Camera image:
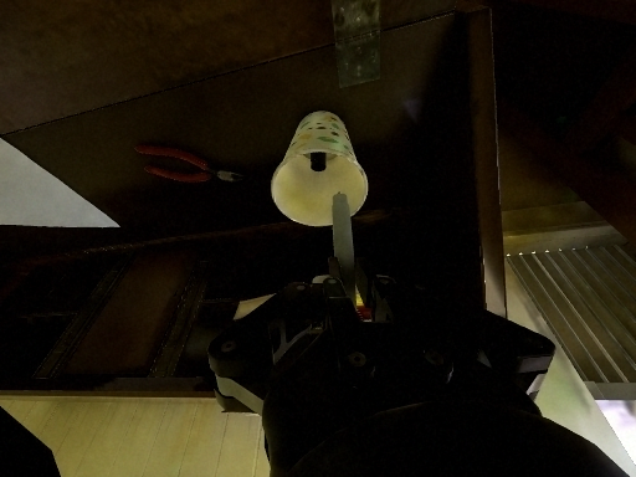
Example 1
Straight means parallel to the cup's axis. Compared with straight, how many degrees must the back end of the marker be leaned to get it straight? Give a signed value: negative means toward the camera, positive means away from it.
-14°

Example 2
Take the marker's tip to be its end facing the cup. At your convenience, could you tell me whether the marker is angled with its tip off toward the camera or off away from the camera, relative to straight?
Toward

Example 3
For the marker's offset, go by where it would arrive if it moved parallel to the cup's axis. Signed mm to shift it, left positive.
18.3 mm

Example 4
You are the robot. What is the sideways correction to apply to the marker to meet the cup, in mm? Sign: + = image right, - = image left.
-18.3 mm

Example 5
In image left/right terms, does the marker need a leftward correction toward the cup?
Yes
